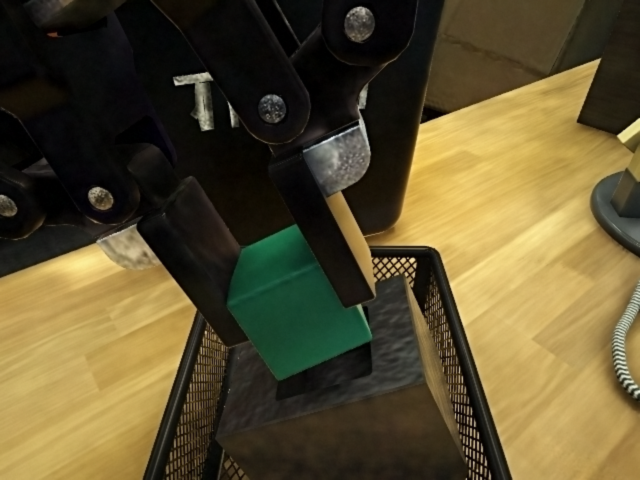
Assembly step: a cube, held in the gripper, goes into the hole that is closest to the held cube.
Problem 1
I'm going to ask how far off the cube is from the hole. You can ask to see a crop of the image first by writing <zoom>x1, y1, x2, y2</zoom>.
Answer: <zoom>220, 220, 480, 480</zoom>
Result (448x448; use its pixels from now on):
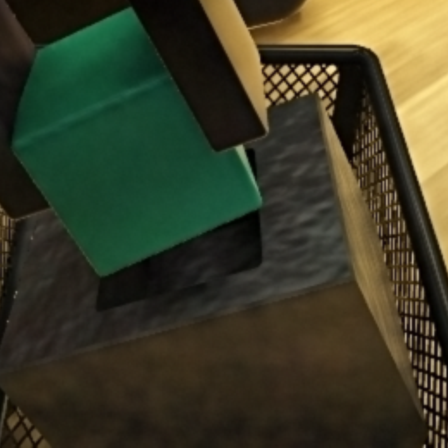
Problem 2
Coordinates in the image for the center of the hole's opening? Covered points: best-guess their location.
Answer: (179, 224)
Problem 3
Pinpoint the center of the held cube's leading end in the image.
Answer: (171, 189)
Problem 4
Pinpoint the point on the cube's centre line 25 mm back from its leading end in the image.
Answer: (96, 62)
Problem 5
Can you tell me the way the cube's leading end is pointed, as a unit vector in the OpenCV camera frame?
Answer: [0.42, 0.80, 0.44]
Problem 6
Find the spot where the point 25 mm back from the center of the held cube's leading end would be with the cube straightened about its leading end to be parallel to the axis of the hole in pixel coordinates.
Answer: (96, 61)
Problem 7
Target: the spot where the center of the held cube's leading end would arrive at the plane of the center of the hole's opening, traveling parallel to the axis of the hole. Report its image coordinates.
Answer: (195, 230)
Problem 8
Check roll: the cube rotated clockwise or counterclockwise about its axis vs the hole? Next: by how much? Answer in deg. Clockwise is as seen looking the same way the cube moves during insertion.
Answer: Counterclockwise, 10°
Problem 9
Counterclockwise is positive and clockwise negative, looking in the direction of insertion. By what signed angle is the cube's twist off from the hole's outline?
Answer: +10°
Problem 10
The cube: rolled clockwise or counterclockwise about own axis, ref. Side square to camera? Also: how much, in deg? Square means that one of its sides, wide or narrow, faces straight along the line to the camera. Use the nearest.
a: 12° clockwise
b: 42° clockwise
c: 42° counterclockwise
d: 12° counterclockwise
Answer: a
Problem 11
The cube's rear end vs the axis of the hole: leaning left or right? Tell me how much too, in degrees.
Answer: 0°
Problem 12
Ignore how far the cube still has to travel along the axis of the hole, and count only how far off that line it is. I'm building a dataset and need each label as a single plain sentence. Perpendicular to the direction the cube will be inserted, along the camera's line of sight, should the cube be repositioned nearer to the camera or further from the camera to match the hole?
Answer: It should be repositioned further from the camera.
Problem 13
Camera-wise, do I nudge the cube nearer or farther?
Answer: farther
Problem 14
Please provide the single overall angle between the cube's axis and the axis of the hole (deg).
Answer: 0°
